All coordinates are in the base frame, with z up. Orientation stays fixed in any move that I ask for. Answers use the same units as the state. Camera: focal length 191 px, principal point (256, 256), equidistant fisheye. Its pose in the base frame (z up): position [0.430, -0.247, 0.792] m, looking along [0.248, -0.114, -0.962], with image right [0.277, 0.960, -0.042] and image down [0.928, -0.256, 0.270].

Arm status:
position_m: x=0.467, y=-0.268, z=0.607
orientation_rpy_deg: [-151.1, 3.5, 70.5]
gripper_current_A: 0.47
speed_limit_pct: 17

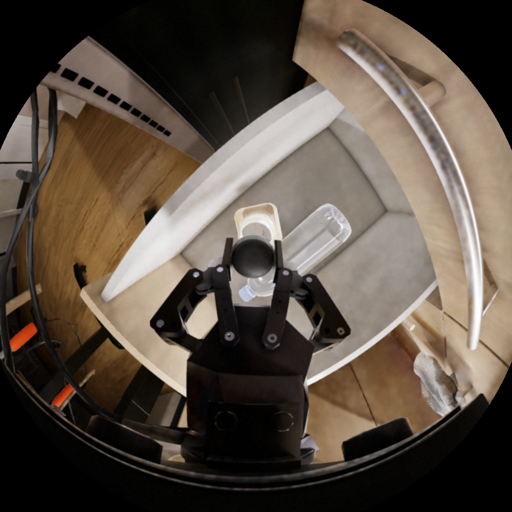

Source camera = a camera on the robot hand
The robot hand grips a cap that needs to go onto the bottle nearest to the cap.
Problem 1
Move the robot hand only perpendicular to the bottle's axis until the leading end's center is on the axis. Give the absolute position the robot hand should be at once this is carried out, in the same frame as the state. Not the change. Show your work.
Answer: Now at x=0.467, y=-0.268, z=0.607
Move by x=-0.013, y=0.007, z=0.000
x: 0.467 - 0.013 = 0.454
y: -0.268 + 0.007 = -0.261
z: 0.607 + 0.000 = 0.607
Final answer: x=0.454, y=-0.261, z=0.607
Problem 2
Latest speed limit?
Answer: 17%
